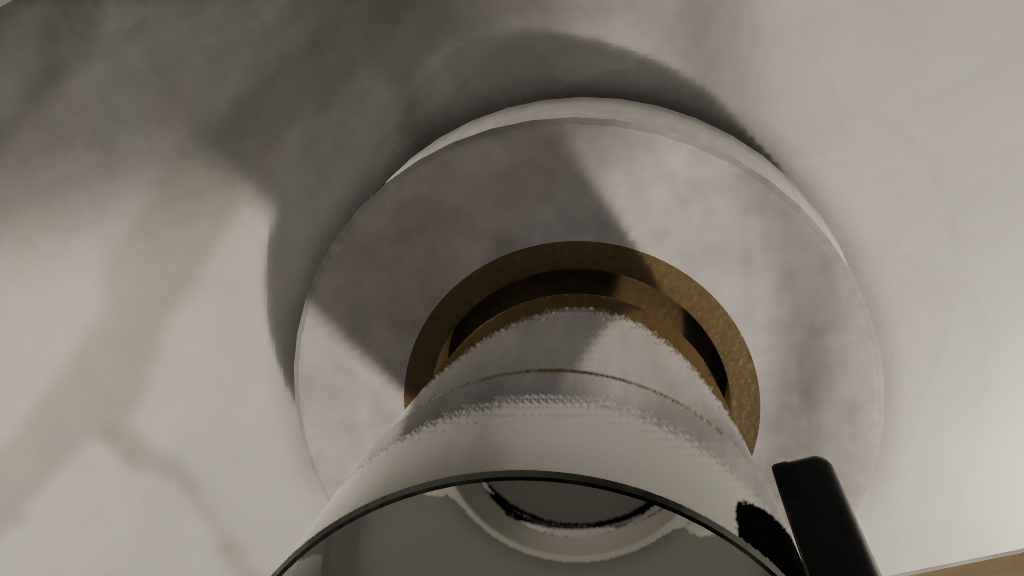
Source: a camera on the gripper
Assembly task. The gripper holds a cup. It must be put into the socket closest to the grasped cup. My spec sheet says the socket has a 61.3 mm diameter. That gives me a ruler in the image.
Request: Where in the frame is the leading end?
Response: (576, 423)
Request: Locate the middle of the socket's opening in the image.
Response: (578, 411)
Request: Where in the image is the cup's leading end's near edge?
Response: (599, 302)
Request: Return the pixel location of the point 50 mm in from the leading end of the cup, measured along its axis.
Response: (561, 556)
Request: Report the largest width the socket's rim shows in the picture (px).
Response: 301 px
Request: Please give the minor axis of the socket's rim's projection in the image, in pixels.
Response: 270 px
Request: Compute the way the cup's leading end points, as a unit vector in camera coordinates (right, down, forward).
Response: [0.10, -0.27, 0.96]
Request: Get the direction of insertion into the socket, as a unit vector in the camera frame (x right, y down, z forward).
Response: [0.14, -0.33, 0.93]
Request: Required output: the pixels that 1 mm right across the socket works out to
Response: 5.0
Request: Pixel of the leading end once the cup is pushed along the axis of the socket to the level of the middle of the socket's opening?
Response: (582, 390)
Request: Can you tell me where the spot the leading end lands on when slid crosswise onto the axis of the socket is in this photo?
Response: (571, 444)
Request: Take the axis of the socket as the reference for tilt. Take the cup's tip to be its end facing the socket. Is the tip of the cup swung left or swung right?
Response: It's swung left.
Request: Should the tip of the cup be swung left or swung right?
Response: It should be swung right.
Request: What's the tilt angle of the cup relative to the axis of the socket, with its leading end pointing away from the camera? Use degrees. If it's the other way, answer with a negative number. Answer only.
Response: 4.3
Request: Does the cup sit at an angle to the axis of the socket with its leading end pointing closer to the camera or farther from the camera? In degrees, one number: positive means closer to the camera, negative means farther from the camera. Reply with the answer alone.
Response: -4.3
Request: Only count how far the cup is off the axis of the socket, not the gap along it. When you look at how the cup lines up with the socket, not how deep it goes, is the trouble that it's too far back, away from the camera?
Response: No
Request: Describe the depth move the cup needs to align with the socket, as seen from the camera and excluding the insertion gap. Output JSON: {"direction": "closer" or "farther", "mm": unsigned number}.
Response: {"direction": "farther", "mm": 4.7}
